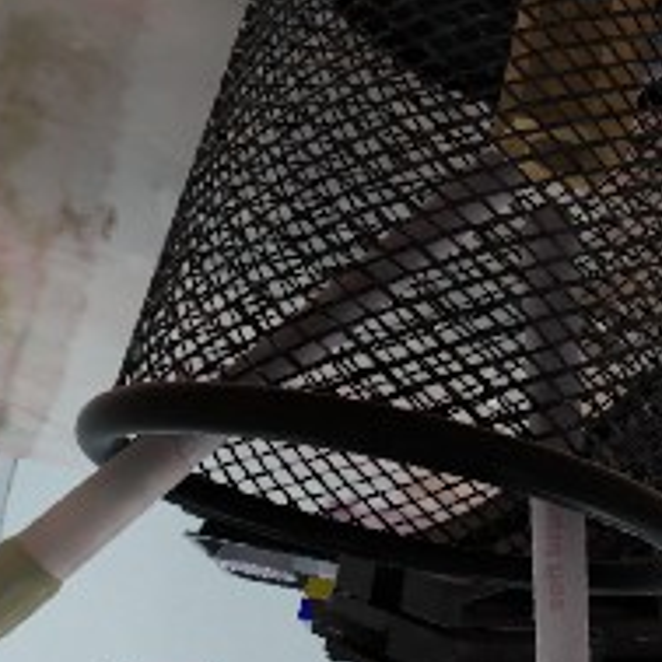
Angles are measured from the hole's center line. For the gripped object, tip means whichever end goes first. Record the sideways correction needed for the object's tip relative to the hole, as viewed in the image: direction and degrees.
Right, 14°
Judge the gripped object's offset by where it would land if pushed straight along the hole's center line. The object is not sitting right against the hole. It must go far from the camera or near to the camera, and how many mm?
Near to the camera, by 1.7 mm.
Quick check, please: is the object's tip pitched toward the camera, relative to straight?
Yes
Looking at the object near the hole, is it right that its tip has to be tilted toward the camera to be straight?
No
